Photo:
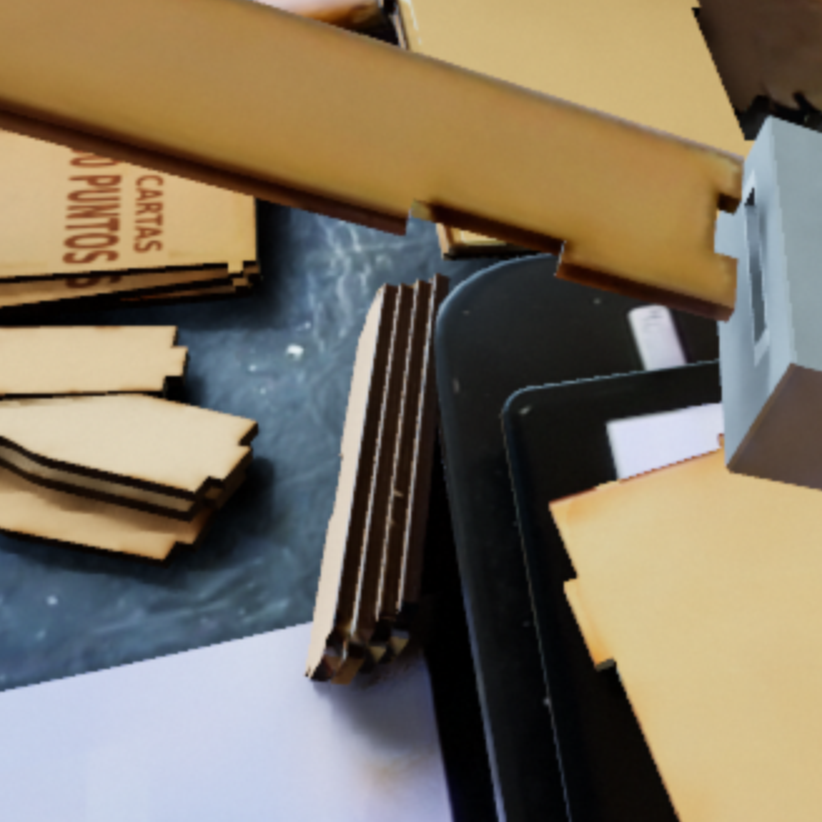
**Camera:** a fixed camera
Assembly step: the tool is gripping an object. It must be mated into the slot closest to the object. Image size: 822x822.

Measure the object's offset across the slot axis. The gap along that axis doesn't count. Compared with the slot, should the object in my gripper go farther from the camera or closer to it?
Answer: It should go farther from the camera.
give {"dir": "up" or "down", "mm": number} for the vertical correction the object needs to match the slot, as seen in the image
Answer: {"dir": "down", "mm": 2.4}
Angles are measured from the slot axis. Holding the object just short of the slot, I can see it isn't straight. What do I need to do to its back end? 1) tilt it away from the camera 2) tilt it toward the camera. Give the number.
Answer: 2
